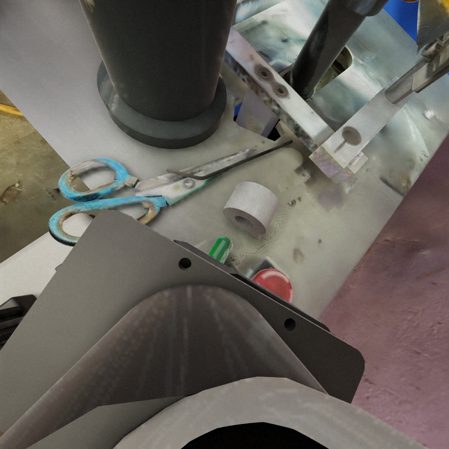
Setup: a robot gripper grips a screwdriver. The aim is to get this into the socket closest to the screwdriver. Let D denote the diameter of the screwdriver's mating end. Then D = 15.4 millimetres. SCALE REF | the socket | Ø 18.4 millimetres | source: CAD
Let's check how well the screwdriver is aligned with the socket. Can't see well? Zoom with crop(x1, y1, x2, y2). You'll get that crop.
crop(190, 190, 290, 290)
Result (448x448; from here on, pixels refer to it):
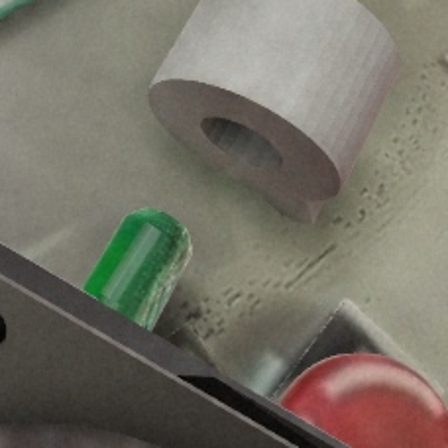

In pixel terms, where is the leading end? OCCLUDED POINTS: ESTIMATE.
(167, 218)

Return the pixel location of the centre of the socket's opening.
(241, 143)

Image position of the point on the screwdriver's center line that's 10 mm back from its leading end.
(143, 262)

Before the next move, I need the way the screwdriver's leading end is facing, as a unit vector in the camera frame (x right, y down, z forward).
[0.48, -0.83, 0.30]

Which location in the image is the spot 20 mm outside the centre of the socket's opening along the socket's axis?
(195, 228)

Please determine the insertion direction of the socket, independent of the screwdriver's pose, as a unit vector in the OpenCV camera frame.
[0.48, -0.82, 0.31]

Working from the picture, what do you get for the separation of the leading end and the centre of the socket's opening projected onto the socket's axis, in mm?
20.4

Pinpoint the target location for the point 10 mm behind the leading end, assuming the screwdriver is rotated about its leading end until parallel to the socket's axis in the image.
(143, 262)

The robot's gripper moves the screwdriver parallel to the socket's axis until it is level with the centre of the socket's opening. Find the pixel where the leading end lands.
(214, 133)

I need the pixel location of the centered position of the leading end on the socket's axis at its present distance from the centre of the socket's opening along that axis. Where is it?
(194, 230)
